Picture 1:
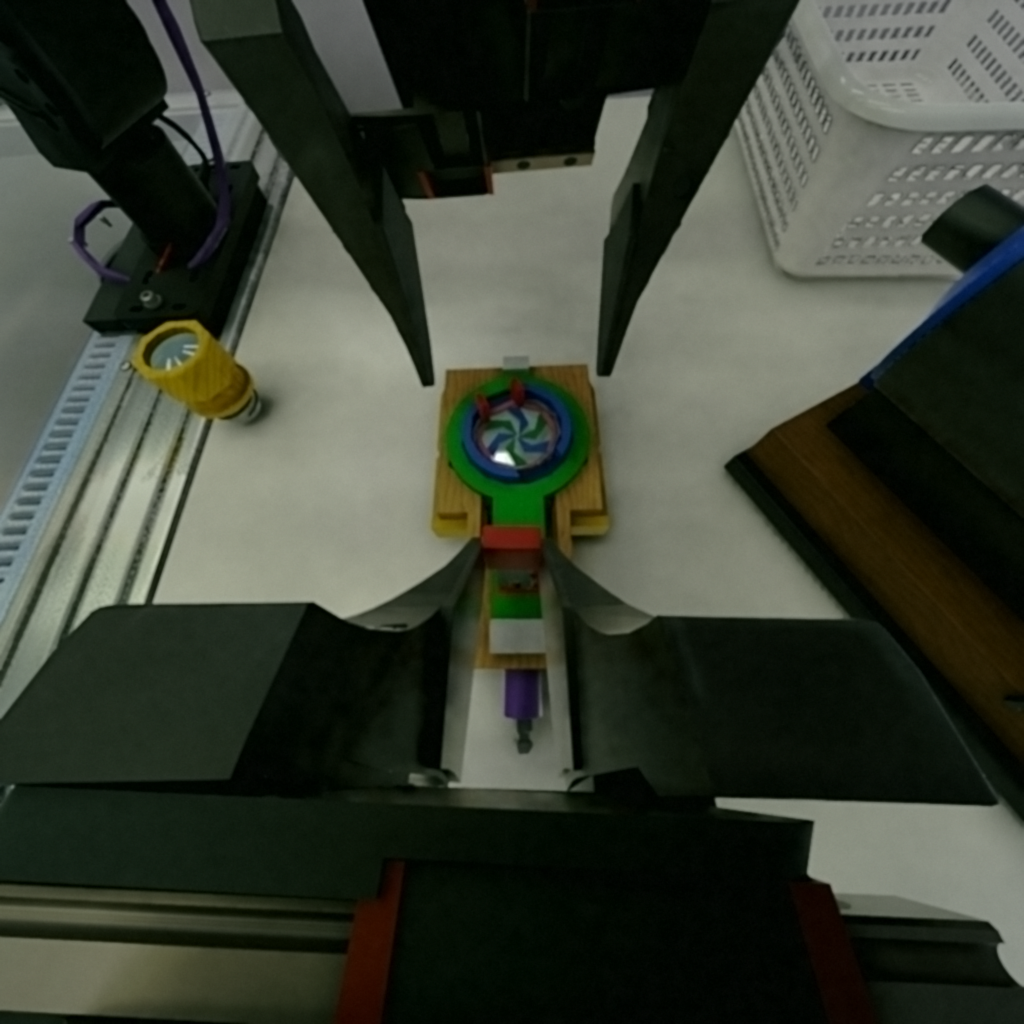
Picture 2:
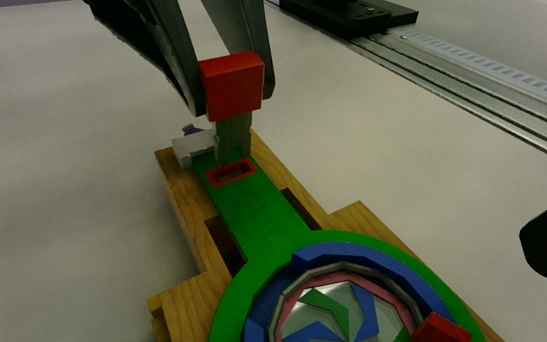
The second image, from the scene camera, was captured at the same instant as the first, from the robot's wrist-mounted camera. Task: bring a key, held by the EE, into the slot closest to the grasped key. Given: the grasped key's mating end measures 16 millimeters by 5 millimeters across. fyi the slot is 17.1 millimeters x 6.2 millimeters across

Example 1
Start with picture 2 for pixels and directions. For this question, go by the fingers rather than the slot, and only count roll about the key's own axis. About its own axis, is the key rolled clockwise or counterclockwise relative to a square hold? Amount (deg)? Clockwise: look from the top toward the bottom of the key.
0°
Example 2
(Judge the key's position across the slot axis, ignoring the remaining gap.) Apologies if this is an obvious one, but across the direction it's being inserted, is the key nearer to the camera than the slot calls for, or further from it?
further
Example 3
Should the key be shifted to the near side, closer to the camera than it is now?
Yes
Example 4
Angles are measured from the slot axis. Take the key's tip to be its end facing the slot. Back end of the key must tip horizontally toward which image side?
Left
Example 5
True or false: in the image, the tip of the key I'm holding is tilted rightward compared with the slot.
False
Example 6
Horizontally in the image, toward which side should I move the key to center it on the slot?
The left.
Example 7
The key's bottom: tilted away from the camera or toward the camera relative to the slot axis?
Away
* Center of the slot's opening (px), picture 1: (519, 582)
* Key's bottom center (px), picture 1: (514, 585)
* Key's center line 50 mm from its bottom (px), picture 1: (512, 539)
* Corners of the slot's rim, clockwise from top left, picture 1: (501, 576), (536, 575), (537, 588), (501, 589)
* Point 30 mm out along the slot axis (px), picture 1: (517, 569)
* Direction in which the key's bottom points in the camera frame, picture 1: [0.03, 0.51, 0.86]
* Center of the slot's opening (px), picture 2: (231, 172)
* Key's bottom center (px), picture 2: (233, 160)
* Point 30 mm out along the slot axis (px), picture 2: (226, 118)
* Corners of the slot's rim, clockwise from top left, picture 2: (211, 173), (245, 162), (251, 170), (216, 182)
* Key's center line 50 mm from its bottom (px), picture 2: (230, 67)
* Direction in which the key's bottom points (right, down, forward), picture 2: [-0.09, 0.62, 0.78]
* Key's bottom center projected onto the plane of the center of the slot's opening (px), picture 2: (233, 167)
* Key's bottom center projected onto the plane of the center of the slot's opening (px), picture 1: (515, 586)
